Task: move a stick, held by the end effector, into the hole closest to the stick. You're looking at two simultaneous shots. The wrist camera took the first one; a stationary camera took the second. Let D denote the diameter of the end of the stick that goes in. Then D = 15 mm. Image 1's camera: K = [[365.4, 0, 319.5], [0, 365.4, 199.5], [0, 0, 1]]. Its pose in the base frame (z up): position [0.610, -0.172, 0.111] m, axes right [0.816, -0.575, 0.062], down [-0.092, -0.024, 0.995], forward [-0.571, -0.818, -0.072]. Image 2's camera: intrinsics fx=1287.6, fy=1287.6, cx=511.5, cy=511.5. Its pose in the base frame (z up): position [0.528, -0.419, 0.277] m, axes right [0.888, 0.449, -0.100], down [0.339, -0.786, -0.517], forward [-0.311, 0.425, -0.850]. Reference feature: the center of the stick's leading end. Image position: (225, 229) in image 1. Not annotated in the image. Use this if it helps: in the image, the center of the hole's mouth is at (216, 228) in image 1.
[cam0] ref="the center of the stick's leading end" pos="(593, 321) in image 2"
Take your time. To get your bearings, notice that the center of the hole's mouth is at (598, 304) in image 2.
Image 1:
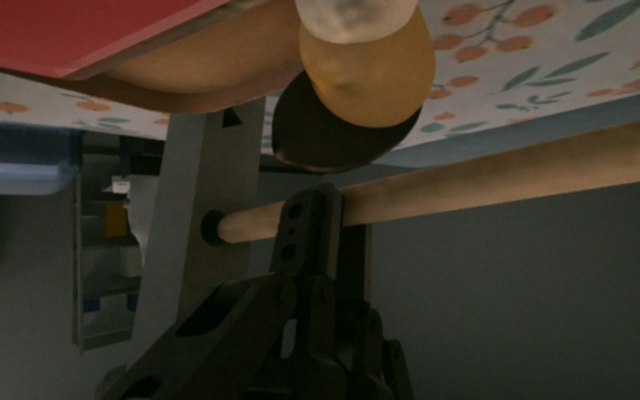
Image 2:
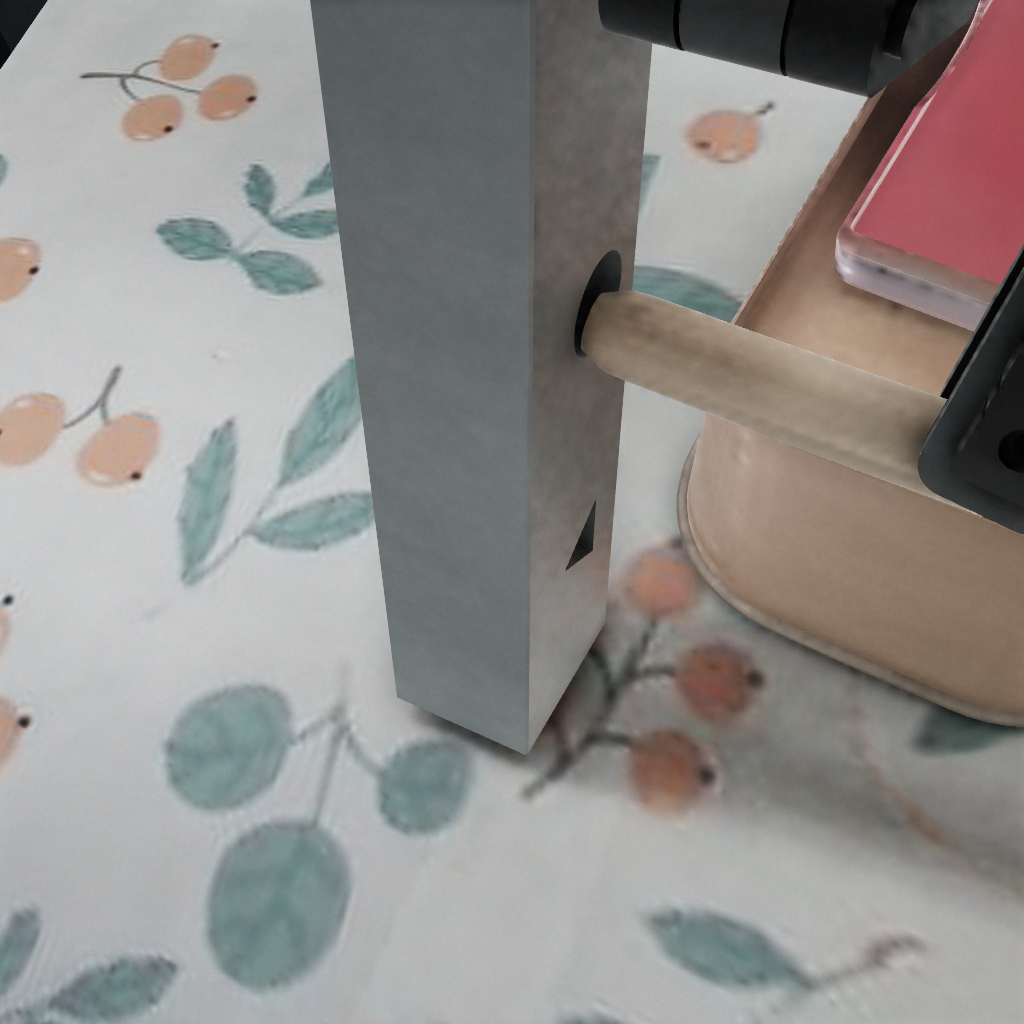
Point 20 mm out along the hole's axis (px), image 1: (244, 226)
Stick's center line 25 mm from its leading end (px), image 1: (259, 223)
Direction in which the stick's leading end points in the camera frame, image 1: [-0.80, 0.18, 0.58]
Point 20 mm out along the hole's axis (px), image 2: (708, 339)
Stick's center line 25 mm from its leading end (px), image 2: (734, 373)
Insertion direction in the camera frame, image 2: [-0.89, -0.34, 0.31]
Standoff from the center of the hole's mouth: 1.2 mm
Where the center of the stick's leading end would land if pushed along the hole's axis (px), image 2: (586, 319)
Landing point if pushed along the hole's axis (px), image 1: (223, 230)

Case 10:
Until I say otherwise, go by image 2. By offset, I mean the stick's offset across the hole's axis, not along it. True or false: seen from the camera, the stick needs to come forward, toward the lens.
False

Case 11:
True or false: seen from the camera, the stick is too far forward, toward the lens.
True

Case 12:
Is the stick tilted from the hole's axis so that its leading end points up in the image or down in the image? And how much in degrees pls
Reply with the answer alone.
1.9° up

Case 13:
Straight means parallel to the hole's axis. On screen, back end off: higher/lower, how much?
Lower, 1.9°

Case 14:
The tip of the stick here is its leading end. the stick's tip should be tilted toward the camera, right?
no

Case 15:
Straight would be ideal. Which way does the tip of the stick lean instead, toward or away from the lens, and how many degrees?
Toward the lens, 4.6°

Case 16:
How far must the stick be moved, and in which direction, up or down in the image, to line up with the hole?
3.0 mm up
